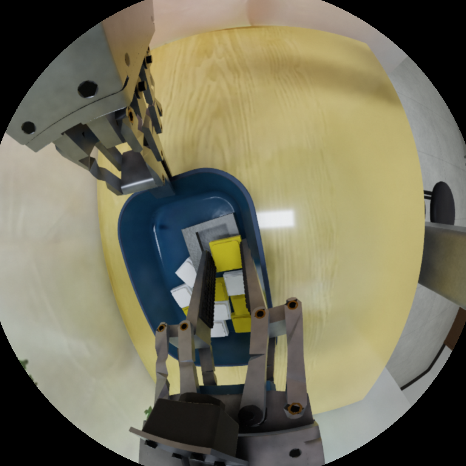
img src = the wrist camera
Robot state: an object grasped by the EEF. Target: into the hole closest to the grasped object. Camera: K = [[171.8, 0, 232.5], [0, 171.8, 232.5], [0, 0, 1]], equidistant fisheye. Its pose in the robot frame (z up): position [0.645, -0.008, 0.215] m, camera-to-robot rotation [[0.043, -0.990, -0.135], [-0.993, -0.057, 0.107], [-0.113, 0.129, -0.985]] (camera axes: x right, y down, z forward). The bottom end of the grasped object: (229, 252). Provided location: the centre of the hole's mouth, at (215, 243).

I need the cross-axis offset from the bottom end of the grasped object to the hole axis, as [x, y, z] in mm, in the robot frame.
[5.8, 17.7, 0.0]

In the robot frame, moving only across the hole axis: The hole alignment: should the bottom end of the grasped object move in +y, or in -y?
+y

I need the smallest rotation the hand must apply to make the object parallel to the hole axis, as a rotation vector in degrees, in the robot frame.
[-1, 0, 0]

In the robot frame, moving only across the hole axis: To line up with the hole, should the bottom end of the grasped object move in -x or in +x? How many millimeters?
5.8 mm +x

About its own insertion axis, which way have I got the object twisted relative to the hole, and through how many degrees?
Clockwise, through 5 degrees.

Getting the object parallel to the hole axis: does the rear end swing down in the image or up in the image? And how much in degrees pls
0°

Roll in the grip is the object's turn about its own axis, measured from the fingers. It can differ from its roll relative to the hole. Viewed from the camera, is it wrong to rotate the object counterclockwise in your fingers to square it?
No

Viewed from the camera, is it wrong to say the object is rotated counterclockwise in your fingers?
Yes

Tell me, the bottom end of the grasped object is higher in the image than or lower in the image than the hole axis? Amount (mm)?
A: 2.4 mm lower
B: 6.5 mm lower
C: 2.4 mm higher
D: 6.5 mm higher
B

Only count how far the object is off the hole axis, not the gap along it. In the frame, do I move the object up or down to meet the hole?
up

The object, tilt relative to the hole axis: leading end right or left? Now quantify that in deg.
1° left

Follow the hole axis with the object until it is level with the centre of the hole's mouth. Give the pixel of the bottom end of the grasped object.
(230, 249)

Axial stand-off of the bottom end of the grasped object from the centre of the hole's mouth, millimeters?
Hard to tell from this far: about 9 to 29 mm. A closer look would help.

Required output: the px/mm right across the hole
0.9

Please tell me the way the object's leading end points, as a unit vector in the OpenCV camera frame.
[0.10, -0.14, 0.99]

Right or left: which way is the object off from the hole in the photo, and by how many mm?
Right, 17.4 mm

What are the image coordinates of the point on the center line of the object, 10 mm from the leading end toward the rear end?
(227, 255)

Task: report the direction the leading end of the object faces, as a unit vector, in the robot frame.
[0.01, 0.01, -1.00]
